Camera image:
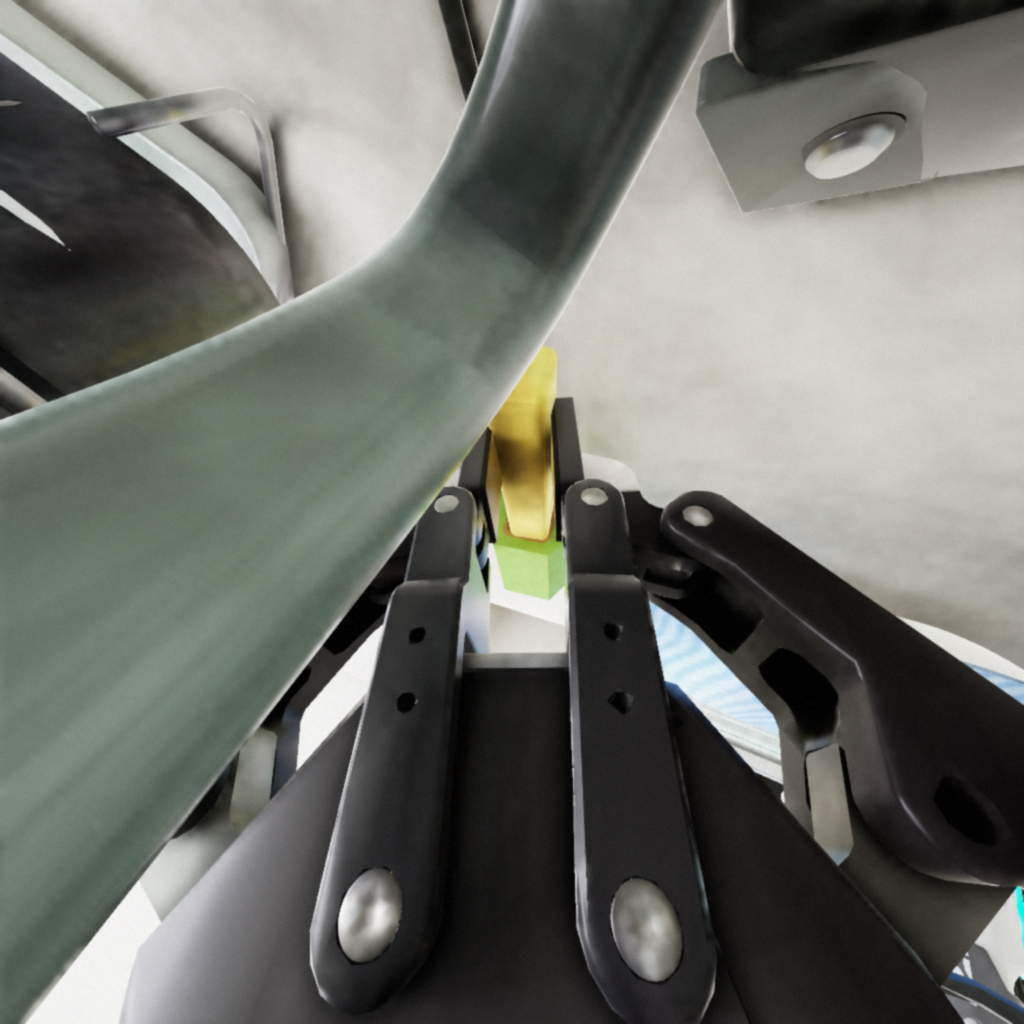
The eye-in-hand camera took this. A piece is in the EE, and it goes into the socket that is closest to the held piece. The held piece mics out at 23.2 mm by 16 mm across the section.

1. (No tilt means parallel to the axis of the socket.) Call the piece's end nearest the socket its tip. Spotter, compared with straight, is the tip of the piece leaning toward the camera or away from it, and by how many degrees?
Away from the camera, 7°

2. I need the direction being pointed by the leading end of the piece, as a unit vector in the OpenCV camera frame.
[0.09, 0.51, 0.86]

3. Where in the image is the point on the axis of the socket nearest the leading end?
(532, 510)

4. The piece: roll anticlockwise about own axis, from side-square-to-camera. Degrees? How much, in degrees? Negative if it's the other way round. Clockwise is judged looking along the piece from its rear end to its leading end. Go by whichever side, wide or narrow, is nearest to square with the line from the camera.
-14

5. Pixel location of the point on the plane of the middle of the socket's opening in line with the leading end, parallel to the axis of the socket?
(533, 518)

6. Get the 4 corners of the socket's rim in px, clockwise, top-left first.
(521, 487), (559, 494), (546, 540), (504, 531)

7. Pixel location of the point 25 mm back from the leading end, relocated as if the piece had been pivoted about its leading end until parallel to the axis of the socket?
(529, 476)

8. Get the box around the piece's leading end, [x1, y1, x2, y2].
[510, 492, 554, 542]

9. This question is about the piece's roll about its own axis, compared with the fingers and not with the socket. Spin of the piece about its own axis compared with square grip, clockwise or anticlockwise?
Clockwise

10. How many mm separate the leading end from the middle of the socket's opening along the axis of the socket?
1.2 mm

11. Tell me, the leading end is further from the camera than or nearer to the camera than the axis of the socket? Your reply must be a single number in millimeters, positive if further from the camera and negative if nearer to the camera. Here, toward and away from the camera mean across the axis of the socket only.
-3.1

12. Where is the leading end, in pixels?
(533, 516)

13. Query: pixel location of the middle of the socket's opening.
(532, 512)

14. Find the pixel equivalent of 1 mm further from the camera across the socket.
1.8

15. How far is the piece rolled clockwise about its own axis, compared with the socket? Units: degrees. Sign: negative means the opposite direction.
-5

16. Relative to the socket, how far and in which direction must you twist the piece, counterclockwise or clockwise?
Twist it 5° clockwise.

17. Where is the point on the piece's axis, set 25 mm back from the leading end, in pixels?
(530, 482)
